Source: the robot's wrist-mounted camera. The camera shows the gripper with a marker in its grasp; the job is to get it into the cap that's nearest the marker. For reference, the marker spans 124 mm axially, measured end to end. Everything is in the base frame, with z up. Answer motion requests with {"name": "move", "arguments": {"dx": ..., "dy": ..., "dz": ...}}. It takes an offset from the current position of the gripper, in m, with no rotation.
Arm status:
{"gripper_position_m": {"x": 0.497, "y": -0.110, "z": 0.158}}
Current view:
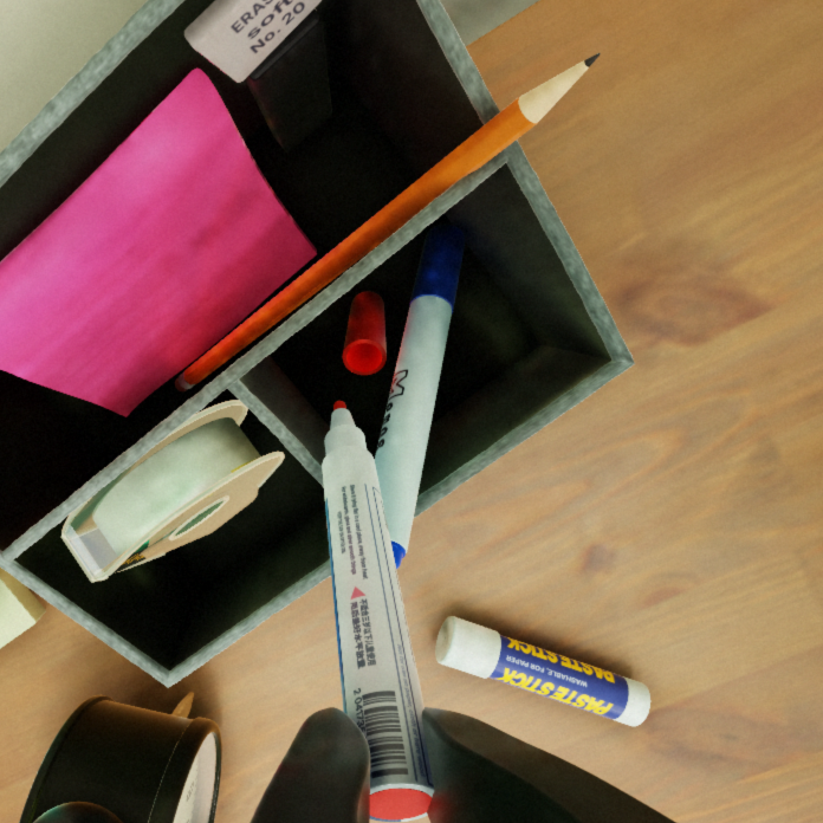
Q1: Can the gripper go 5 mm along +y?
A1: {"name": "move", "arguments": {"dx": 0.000, "dy": 0.005, "dz": 0.000}}
